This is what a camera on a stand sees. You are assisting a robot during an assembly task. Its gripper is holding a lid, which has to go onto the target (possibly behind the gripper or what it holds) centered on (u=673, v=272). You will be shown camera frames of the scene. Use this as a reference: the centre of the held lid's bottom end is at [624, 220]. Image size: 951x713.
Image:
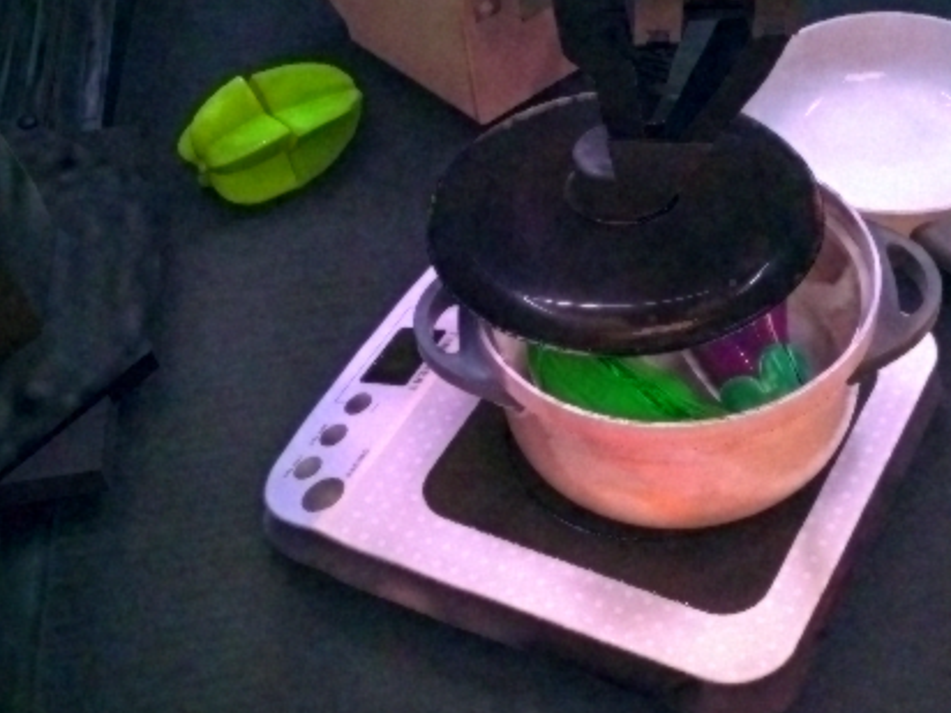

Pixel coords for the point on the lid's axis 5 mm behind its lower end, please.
[623, 207]
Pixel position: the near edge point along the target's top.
[686, 426]
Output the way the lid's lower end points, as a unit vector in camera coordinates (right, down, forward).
[0.05, 0.66, 0.75]
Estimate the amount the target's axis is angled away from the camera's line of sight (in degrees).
47°
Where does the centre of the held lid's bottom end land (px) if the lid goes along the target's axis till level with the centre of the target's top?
[624, 227]
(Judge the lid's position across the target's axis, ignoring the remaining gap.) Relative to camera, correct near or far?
Near
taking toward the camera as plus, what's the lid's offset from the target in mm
-20.6 mm
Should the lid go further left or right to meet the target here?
right
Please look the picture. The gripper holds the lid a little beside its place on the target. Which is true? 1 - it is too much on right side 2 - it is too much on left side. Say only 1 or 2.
2
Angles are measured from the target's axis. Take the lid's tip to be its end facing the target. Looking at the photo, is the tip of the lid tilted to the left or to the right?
To the left.
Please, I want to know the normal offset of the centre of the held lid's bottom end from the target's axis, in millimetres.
24.4 mm
